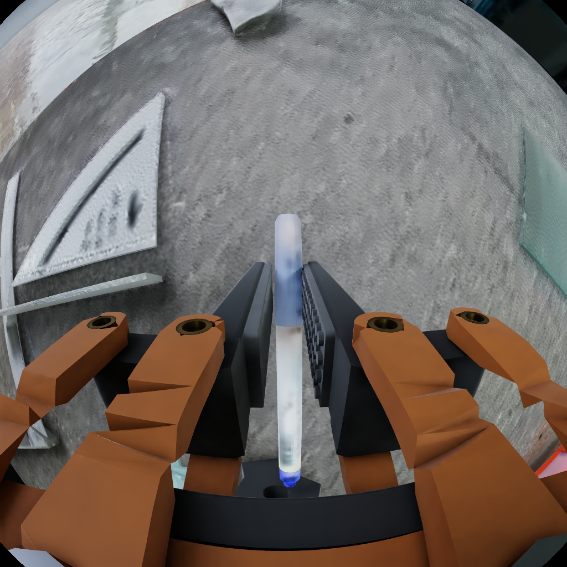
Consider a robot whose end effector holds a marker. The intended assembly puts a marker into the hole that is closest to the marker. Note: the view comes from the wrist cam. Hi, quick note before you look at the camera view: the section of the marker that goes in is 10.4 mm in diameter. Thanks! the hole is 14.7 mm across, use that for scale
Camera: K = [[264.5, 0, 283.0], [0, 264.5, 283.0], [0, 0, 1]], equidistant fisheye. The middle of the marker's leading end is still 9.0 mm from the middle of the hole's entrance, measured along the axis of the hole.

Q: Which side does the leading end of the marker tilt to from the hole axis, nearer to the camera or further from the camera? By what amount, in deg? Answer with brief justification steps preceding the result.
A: Leading end at [289, 483]
50 mm back along its center line: [289, 404]
If it were straight, that would be at [289, 398]
The difference has a component of 4.9 px nearer to the camera
At about 0.66 px/mm, that's 4.9 / 0.66 = 7.4 mm
Its back end leans asin(7.4 / 50) = 9° that way, so its leading end points further from the camera
Final answer: 9 degrees further
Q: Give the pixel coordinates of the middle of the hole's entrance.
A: [276, 492]
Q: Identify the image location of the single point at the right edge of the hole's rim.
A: [290, 492]
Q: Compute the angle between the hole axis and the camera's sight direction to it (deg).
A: 52
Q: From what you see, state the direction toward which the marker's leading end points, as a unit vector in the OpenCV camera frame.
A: [0.01, 1.00, 0.02]
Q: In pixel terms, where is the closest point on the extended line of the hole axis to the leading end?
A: [275, 480]
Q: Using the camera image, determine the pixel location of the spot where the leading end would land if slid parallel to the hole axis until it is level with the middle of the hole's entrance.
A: [290, 495]
